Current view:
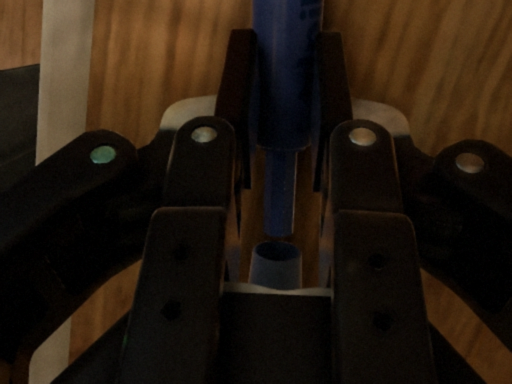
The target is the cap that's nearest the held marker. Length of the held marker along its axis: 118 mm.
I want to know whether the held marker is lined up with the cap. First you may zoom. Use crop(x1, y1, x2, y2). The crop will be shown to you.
crop(190, 140, 360, 310)
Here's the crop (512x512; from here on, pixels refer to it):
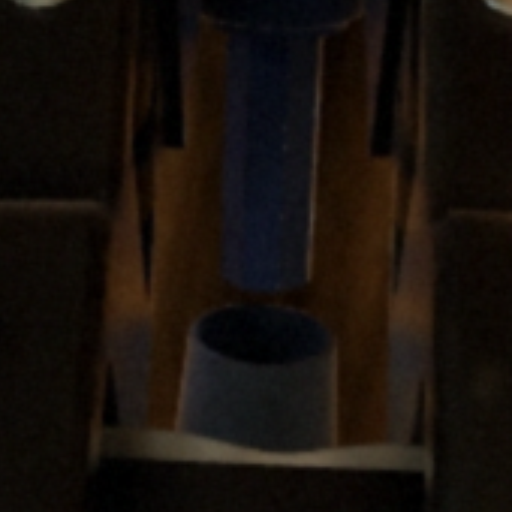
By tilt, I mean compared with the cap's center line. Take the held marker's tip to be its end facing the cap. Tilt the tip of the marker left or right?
Left
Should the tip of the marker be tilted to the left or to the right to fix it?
The tip should be tilted to the left.
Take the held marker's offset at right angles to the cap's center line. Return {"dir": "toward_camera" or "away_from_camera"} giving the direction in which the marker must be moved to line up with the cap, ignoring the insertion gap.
{"dir": "away_from_camera"}
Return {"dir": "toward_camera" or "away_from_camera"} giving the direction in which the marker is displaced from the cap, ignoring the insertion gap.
{"dir": "toward_camera"}
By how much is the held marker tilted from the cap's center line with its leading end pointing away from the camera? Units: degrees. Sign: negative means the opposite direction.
0
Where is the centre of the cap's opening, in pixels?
[262, 333]
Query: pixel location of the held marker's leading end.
[265, 273]
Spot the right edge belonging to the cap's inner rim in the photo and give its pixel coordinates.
[329, 338]
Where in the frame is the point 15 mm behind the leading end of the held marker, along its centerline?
[271, 127]
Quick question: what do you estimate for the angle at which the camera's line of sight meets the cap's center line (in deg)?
64
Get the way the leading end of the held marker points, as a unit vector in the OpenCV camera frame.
[-0.02, 0.94, 0.33]
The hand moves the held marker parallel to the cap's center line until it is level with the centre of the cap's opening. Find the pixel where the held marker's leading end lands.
[261, 341]
